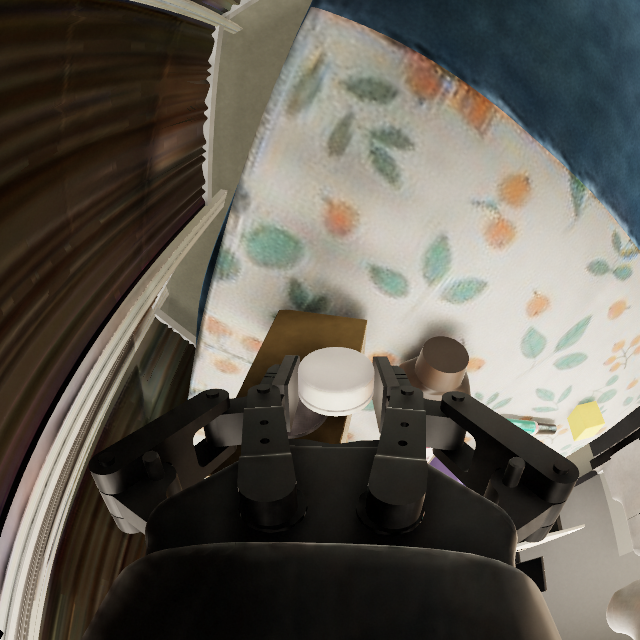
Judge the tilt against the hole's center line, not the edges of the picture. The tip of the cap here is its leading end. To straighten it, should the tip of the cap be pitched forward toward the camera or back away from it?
The tip should be pitched back away from the camera.

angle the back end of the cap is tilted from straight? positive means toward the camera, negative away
-13.3°

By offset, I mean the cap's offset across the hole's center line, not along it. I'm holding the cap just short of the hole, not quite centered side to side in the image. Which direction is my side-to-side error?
Rightward.

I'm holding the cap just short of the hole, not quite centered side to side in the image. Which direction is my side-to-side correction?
Leftward.

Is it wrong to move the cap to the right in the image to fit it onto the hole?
Yes

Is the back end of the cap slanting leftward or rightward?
It slants rightward.

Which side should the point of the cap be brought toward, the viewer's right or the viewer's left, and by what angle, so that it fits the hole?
The viewer's right, 2.7°
